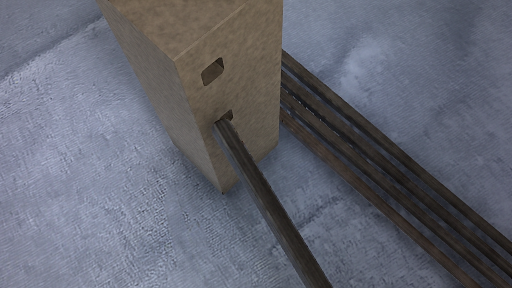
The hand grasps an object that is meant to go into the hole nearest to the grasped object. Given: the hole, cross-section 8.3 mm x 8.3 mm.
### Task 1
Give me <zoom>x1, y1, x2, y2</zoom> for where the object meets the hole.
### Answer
<zoom>150, 80, 300, 230</zoom>
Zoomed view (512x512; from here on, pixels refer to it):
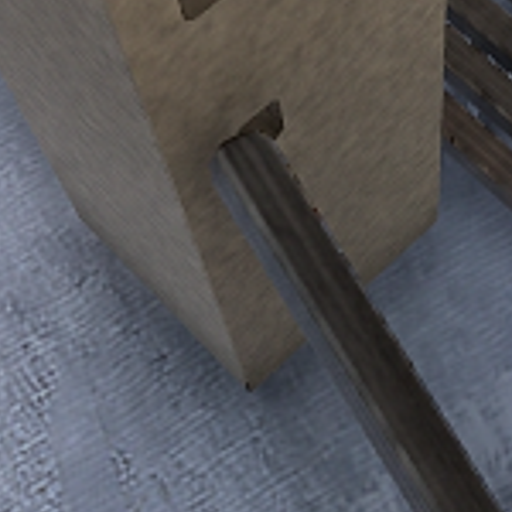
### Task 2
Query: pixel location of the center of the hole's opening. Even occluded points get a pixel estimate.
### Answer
[253, 138]
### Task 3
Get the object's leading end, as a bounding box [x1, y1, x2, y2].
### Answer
[201, 118, 260, 165]
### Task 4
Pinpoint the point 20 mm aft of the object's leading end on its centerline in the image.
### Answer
[336, 313]
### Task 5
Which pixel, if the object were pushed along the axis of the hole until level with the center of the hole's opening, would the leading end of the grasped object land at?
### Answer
[210, 122]
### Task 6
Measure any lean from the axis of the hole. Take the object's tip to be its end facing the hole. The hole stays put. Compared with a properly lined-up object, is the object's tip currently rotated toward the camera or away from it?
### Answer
The tip is rotated 9° toward the camera.
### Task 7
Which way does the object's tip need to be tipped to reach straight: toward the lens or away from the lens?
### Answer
Away from the lens, by 9°.
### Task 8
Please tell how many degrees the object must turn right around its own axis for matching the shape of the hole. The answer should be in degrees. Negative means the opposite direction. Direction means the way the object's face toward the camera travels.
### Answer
-10
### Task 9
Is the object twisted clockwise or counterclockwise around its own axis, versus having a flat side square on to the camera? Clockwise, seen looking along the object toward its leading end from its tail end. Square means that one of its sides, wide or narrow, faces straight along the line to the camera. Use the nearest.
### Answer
clockwise
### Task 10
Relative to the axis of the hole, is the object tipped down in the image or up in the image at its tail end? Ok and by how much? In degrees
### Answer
15° down
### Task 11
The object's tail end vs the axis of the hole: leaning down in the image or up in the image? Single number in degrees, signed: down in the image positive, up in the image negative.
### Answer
15
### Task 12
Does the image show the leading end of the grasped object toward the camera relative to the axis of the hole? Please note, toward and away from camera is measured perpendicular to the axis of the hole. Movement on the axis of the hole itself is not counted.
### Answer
yes
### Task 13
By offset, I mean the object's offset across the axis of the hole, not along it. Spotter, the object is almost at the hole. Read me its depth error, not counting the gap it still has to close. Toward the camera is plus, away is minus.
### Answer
+10.5 mm
